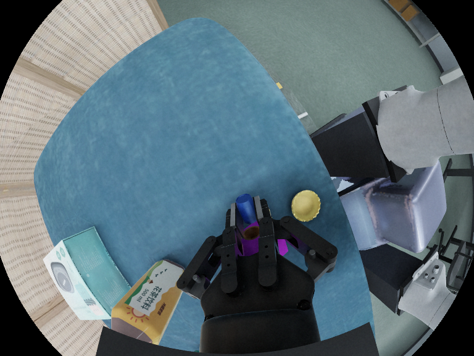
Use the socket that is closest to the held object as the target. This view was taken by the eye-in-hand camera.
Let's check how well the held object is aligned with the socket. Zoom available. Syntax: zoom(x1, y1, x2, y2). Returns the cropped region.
zoom(200, 160, 300, 260)
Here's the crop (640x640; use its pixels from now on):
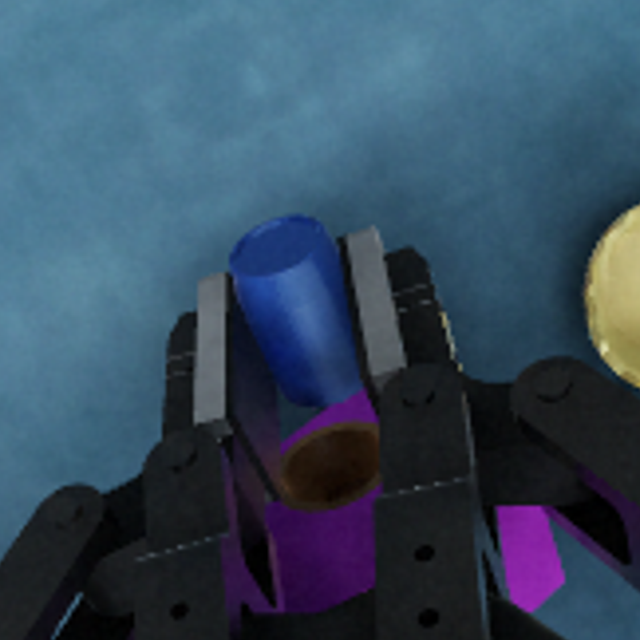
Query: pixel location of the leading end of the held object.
[329, 370]
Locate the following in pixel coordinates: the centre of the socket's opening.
[333, 464]
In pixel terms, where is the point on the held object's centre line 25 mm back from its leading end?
[284, 263]
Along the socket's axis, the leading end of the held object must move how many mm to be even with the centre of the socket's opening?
18.8 mm
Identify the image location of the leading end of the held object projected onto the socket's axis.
[299, 389]
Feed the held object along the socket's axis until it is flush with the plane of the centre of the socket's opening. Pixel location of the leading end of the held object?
[362, 446]
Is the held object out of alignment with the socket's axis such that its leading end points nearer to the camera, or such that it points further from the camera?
further
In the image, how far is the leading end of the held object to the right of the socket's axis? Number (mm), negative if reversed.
6.3
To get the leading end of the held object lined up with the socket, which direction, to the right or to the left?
left
